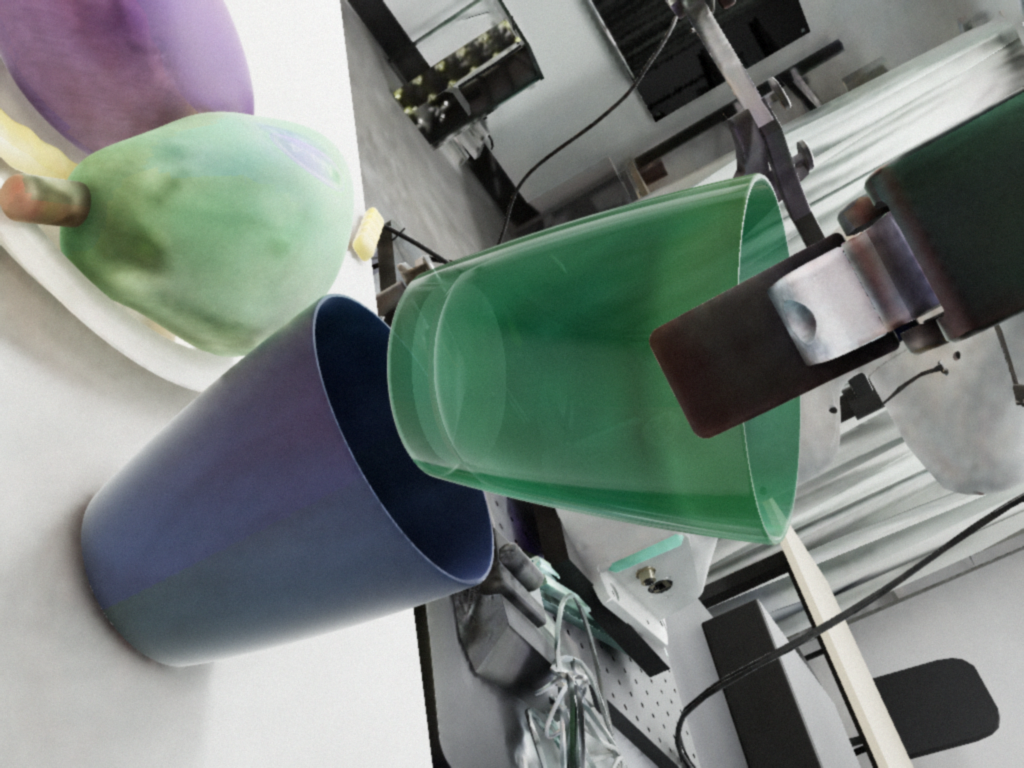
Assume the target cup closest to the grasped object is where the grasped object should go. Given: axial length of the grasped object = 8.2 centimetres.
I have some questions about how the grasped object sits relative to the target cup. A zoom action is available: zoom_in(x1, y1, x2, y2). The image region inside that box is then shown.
zoom_in(180, 140, 760, 720)
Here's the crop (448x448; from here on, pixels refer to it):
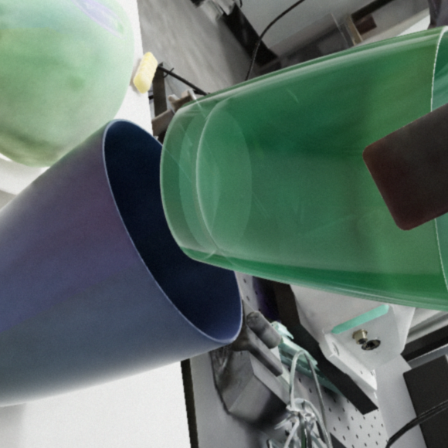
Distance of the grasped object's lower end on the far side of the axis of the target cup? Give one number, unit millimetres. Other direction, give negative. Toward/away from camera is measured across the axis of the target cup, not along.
7.1
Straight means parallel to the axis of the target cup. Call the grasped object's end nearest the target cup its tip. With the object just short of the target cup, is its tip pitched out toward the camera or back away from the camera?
Back away from the camera
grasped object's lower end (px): (198, 181)
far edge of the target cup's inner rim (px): (207, 209)
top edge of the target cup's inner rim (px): (118, 122)
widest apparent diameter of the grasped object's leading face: 160 px
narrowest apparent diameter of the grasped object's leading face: 73 px
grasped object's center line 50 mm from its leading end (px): (349, 173)
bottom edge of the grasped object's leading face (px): (208, 257)
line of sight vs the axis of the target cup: 70°
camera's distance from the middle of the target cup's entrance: 25.6 cm
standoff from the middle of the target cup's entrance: 11.6 mm
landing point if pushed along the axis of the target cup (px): (167, 197)
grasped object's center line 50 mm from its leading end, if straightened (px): (336, 105)
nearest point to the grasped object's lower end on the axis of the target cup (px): (207, 212)
